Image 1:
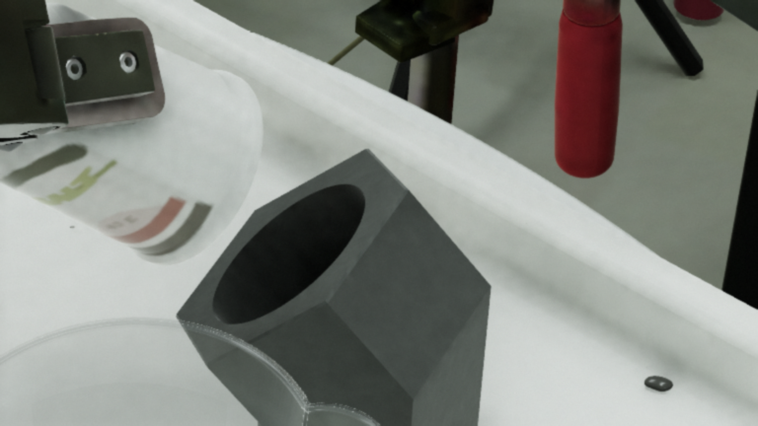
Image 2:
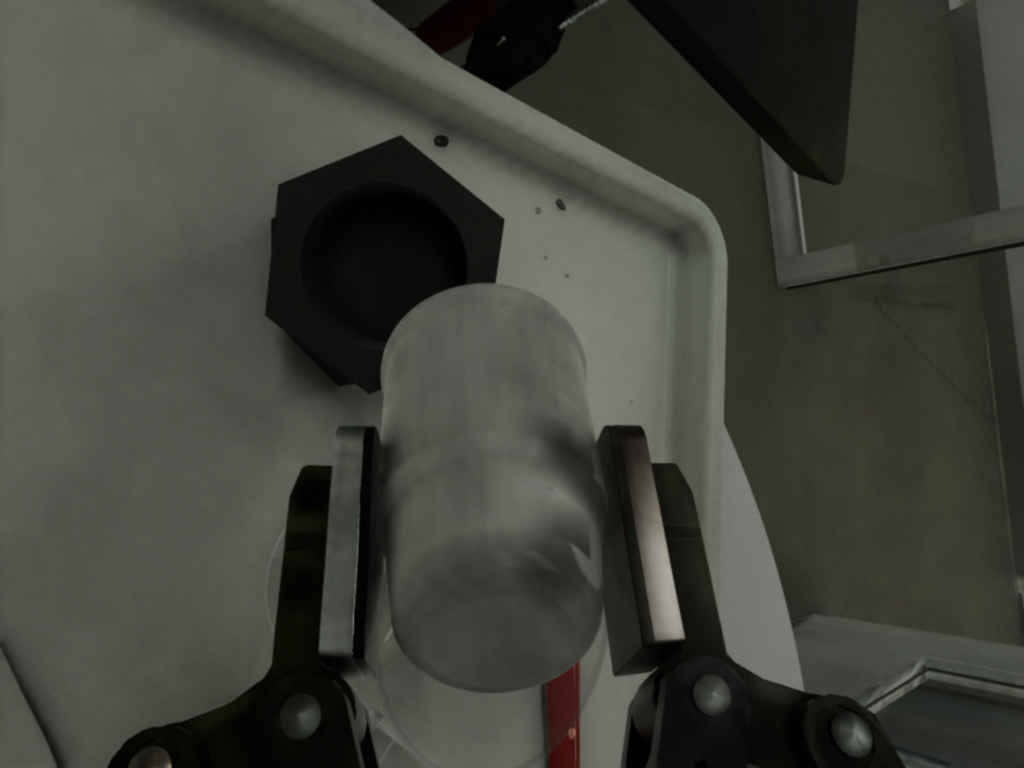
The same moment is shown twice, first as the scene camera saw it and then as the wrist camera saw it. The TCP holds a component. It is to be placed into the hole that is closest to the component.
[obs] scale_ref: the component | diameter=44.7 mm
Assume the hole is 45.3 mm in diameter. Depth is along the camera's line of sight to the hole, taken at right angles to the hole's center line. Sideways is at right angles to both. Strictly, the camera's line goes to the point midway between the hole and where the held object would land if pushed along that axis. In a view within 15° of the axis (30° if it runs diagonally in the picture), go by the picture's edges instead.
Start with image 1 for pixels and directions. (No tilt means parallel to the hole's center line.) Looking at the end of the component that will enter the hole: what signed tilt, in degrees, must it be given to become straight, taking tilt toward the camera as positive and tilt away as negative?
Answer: 16.4°
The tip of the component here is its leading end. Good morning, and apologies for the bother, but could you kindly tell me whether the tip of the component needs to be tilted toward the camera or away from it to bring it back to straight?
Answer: Toward
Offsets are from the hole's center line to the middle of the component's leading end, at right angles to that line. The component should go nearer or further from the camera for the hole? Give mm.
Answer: Further, 36.0 mm.
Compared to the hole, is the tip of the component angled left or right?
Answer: Right.
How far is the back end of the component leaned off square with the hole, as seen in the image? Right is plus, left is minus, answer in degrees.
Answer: -18.8°
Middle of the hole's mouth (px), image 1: [288, 253]
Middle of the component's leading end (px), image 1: [195, 170]
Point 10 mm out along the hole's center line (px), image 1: [261, 223]
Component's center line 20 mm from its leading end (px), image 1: [125, 137]
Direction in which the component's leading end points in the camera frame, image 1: [0.71, 0.34, 0.62]
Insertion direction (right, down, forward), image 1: [0.60, 0.69, 0.39]
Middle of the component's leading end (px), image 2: [484, 374]
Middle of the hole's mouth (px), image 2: [384, 267]
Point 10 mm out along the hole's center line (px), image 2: [379, 266]
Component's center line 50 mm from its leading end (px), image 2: [493, 536]
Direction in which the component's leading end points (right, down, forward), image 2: [-0.06, -0.54, 0.84]
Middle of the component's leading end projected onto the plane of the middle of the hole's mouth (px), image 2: [483, 354]
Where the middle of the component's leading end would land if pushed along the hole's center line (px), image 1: [319, 308]
